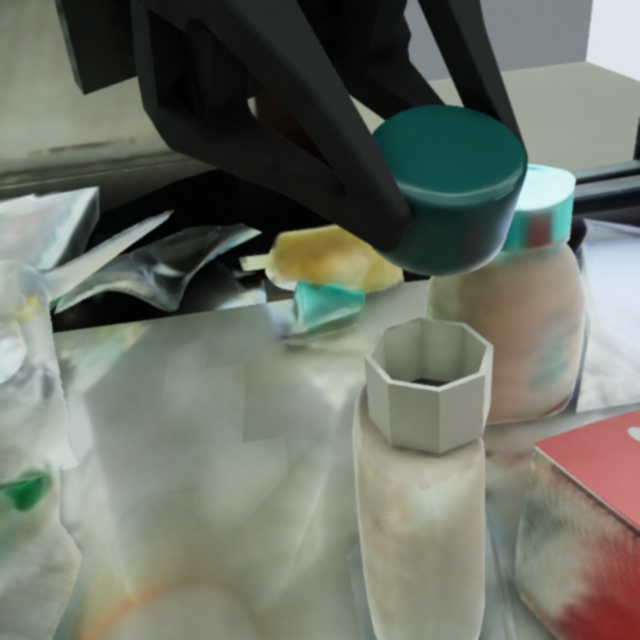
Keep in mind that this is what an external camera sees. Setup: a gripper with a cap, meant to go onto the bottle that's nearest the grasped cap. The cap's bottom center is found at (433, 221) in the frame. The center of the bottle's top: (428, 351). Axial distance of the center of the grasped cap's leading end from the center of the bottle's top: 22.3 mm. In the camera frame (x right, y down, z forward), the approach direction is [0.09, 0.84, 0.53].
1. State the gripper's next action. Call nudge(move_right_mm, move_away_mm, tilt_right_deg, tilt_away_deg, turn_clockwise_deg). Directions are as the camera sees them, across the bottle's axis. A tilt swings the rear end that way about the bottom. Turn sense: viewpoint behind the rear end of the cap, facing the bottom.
nudge(-1.3, -23.9, -8, 21, 0)

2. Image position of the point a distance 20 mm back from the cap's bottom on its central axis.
(445, 157)

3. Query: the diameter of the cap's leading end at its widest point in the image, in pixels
145 px

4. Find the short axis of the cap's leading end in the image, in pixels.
101 px

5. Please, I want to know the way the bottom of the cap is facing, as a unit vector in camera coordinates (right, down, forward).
[0.01, 0.60, 0.80]

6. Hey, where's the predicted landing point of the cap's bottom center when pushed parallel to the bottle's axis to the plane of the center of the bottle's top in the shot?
(433, 299)
